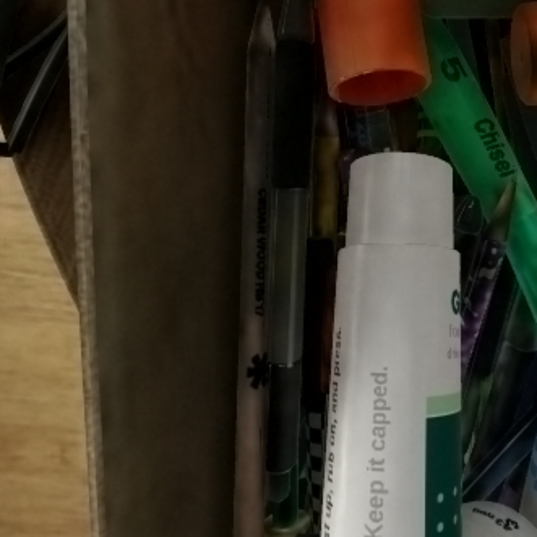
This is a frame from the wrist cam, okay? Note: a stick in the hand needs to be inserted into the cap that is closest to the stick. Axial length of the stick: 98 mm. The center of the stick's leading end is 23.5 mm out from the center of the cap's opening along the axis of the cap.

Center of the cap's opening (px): (380, 88)
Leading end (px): (401, 170)
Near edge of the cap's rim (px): (377, 71)
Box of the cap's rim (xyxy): [333, 69, 426, 104]
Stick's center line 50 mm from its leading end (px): (395, 405)
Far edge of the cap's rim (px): (383, 103)
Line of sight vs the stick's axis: 71.2°
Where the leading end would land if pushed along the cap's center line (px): (386, 73)
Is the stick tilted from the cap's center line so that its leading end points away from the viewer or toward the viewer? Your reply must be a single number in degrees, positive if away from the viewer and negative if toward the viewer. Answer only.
9.4
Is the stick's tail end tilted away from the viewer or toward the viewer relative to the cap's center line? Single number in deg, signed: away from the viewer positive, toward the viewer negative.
-9.4
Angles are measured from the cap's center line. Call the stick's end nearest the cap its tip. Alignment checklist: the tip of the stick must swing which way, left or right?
left
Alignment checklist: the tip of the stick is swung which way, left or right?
right
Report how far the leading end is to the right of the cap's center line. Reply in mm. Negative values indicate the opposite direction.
2.1
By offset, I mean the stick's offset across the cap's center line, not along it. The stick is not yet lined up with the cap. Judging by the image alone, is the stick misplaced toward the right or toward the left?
Toward the right
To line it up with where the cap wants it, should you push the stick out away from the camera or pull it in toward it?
Push out
